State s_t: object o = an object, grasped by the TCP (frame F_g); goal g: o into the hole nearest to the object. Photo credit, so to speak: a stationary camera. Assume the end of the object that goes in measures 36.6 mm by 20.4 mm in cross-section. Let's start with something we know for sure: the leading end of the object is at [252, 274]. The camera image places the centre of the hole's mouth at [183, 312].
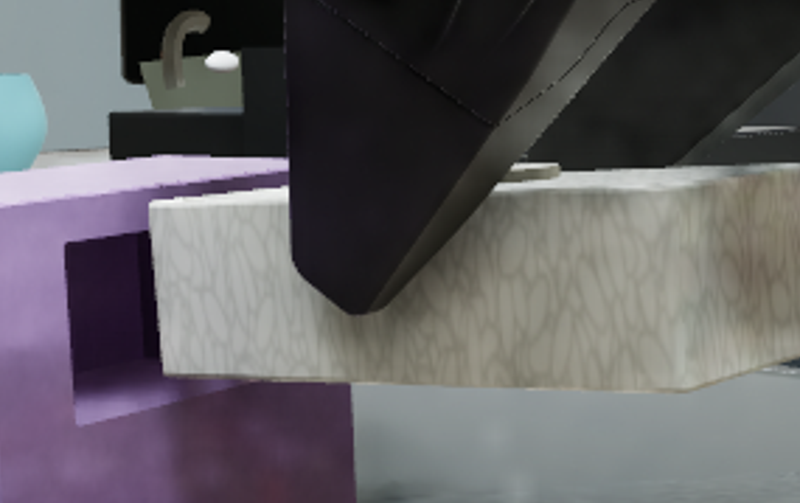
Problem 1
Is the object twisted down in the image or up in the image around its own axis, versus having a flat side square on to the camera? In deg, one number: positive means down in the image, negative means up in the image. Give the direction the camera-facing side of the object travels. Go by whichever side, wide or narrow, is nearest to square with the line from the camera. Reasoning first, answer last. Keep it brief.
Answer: Across its leading end, its midline runs from [245, 191] to [258, 355]
Square to the camera, that would run from [250, 191] to [253, 356]
So it's rolled about 6° down in the image
Answer: +6
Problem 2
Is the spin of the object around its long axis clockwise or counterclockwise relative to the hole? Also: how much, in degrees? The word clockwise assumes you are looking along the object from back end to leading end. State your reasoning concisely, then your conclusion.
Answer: Across its leading end, its midline runs from [245, 191] to [258, 355]
Matched to the hole, that would run from [244, 191] to [259, 355]
So it's rolled about 1° clockwise
Answer: 1° clockwise
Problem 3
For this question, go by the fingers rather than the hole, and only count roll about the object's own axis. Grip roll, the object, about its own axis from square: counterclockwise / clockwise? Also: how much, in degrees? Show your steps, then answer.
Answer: Across its leading end, its midline runs from [245, 191] to [258, 355]
Square in the fingers, that would run from [241, 191] to [262, 354]
So it's rolled about 4° clockwise
Answer: 4° clockwise
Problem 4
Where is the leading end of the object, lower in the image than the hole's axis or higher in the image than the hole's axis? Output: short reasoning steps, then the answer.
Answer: Leading end at [252, 274], hole at [183, 312]
Gap along the axis ≈ 3.1 mm
Pushed straight in, it lands at [233, 272]
Its miss has a component of 43.8 px up in the image
Scale that way ≈ 8.17 px/mm
Offset = 43.8 / 8.17 = 5.4 mm
Answer: Higher
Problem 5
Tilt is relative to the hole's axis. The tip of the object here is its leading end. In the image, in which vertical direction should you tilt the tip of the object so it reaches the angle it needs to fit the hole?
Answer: Up
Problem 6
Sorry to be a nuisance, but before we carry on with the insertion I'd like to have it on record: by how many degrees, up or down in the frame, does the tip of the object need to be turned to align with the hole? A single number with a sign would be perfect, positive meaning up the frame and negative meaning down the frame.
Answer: +3°
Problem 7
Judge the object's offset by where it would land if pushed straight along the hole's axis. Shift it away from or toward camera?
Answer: Toward
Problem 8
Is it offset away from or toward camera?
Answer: Away
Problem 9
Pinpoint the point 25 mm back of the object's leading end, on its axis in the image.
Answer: [413, 273]
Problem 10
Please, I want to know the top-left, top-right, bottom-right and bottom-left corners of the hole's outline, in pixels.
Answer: [63, 242], [279, 210], [286, 373], [75, 427]
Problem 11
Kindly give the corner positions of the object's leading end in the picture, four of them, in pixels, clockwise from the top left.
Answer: [139, 202], [338, 181], [350, 336], [155, 377]
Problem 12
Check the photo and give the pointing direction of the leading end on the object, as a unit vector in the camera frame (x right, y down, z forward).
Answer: [-0.82, -0.04, 0.57]
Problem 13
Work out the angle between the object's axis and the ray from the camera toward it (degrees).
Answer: 48
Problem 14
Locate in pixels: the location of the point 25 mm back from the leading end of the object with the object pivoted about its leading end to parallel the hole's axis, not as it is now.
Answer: [415, 285]
